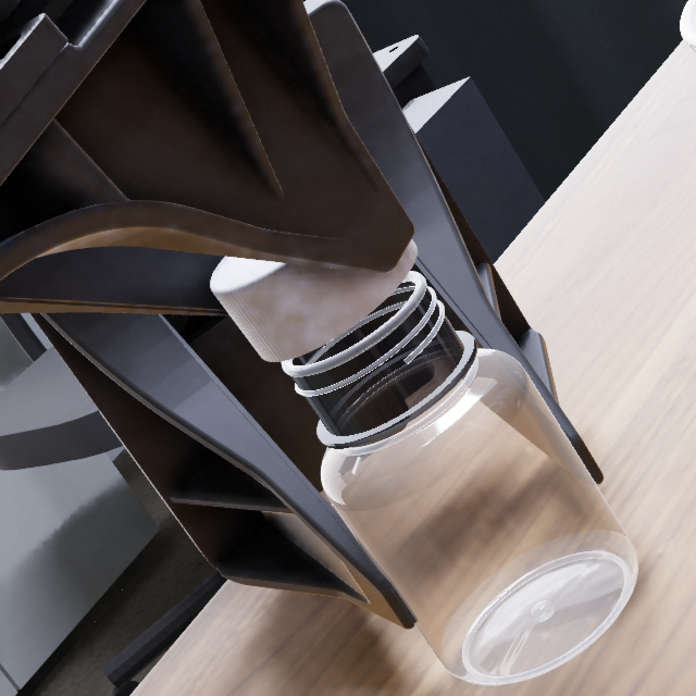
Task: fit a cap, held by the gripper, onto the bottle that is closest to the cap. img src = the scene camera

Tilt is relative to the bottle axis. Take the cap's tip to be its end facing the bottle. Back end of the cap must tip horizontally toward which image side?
Right

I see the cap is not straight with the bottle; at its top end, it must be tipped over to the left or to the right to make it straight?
It must be tipped to the right.

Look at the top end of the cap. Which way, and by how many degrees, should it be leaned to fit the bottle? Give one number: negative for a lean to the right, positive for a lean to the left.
-3.0°
